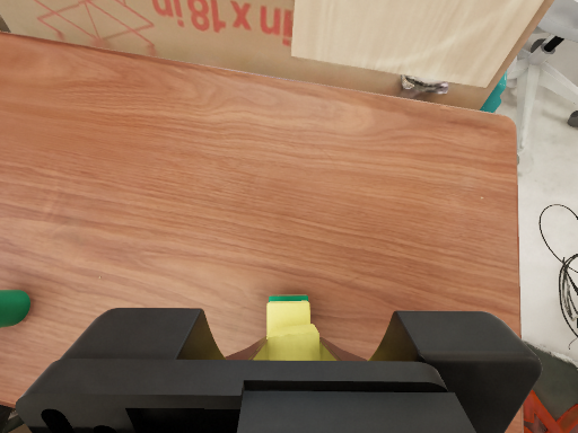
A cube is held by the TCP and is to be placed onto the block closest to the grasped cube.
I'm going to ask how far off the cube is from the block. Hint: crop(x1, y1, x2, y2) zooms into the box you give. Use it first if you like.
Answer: crop(210, 243, 400, 433)
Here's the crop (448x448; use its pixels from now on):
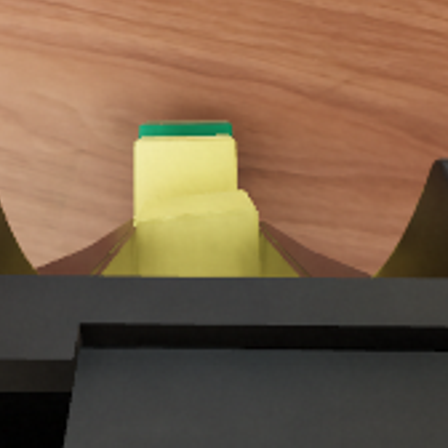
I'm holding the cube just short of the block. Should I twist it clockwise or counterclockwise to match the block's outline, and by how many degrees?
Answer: Clockwise, 4 degrees.
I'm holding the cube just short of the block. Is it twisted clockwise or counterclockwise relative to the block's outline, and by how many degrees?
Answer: Counterclockwise, 4 degrees.
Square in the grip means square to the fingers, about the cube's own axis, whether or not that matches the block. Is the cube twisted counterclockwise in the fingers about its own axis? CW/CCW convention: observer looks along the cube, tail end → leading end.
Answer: Yes
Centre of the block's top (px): x=187, y=256
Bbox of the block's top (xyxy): [133, 138, 245, 386]
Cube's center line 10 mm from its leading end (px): x=198, y=264
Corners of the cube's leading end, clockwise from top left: x=141, y=199, x=245, y=189, x=258, y=312, x=149, y=322
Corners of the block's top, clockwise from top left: x=134, y=140, x=236, y=138, x=245, y=384, x=133, y=386
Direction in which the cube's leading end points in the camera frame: [0.01, 0.24, 0.97]
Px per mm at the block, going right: 3.7
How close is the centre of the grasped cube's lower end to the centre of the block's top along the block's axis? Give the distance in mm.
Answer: Hard to tell from nearly end-on: probably 0 to 6 mm. A side view would help.
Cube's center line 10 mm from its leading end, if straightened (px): x=199, y=264
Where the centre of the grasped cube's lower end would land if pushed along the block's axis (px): x=198, y=252
